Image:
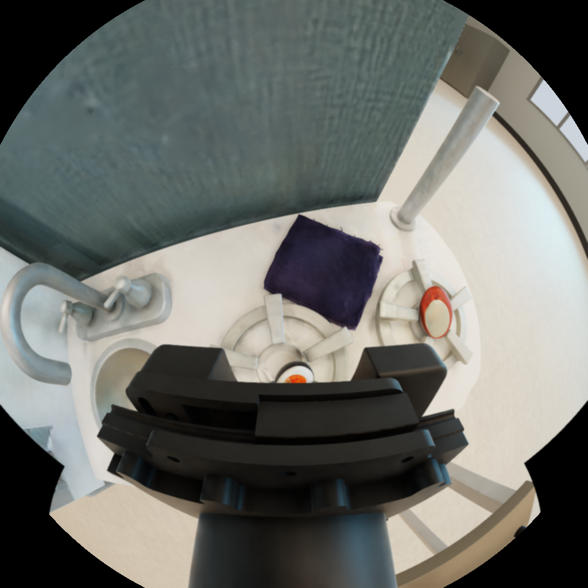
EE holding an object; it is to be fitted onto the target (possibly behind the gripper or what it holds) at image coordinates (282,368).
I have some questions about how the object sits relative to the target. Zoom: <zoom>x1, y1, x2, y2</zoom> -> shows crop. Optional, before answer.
<zoom>250, 320, 350, 420</zoom>
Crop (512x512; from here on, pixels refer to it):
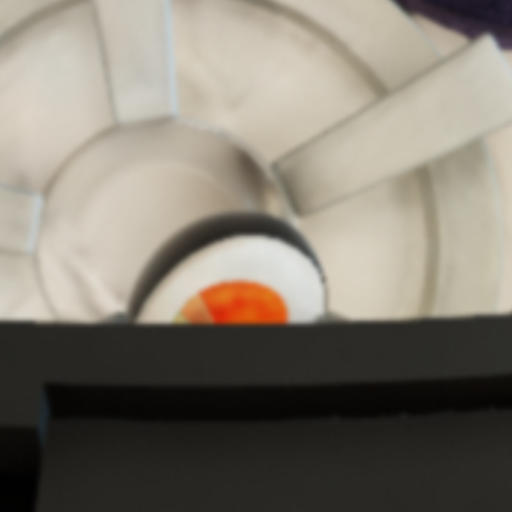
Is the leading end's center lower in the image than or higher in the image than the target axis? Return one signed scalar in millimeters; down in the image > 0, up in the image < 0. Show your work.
Leading end at (220, 309), target at (164, 249)
Gap along the axis ≈ 29.1 mm
Pushed straight on, it lands at (215, 296)
Its miss has a component of 47.0 px down in the image
Scale that way ≈ 5.38 px/mm
Offset = 47.0 / 5.38 = 8.7 mm
Final answer: 8.7
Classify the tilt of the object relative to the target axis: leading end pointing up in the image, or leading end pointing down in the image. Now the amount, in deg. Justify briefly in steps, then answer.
Leading end at (220, 309)
10 mm back along its center line: (226, 323)
If it were straight, that would be at (222, 314)
The difference has a component of 8.9 px down in the image
At about 6.53 px/mm, that's 8.9 / 6.53 = 1.4 mm
Its tail end leans asin(1.4 / 10) = 8° that way, so its leading end points up in the image
Final answer: up, 8°
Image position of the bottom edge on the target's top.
(164, 344)
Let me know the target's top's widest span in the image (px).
192 px
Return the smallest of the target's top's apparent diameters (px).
188 px
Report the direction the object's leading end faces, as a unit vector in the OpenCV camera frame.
[-0.09, 0.16, 0.98]
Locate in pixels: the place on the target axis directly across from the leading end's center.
(161, 254)
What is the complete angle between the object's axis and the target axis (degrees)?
9°
